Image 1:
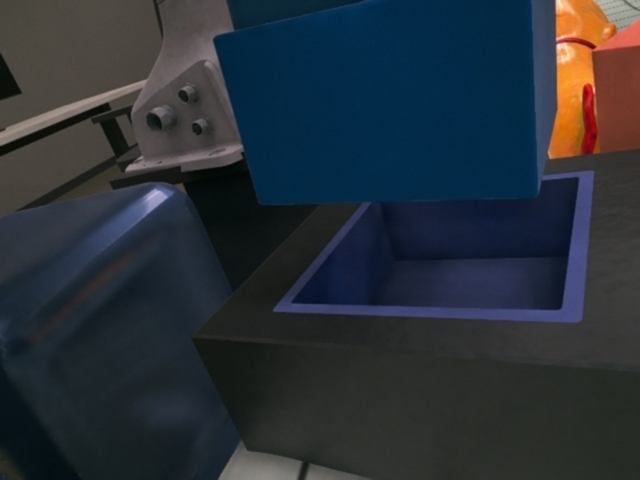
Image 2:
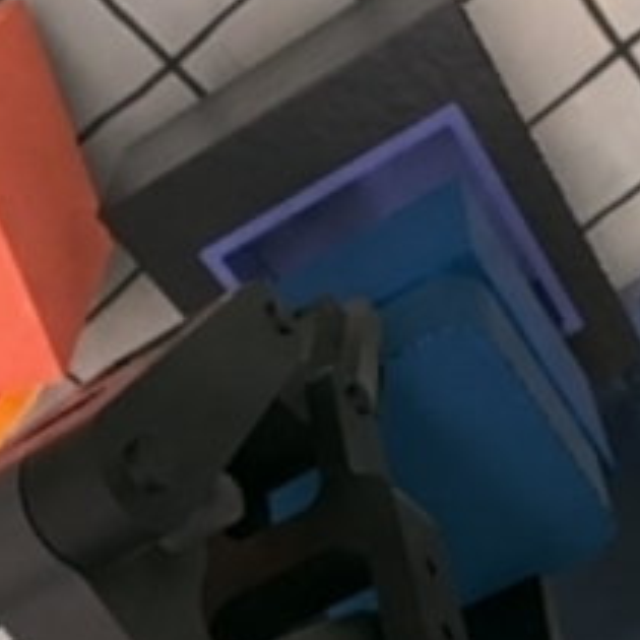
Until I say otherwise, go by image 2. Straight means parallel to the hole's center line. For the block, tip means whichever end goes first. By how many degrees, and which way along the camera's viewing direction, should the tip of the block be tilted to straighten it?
3° toward the camera
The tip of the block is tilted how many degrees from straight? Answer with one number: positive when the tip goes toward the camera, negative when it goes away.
-3°
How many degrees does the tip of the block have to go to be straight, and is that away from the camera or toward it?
3°, toward the camera
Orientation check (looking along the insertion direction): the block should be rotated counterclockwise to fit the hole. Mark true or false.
False
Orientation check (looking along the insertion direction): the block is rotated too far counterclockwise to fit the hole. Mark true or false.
True
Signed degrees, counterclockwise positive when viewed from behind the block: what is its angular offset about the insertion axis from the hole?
+2
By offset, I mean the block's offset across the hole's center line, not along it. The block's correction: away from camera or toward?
Toward the camera.
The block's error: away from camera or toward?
Away from the camera.
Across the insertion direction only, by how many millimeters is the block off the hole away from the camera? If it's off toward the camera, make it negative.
+0.7 mm
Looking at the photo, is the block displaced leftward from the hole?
No
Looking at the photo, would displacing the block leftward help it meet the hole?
Yes
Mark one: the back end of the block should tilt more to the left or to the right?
right
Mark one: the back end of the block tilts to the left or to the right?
left
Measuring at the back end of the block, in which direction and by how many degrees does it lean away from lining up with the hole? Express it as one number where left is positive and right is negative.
+4°
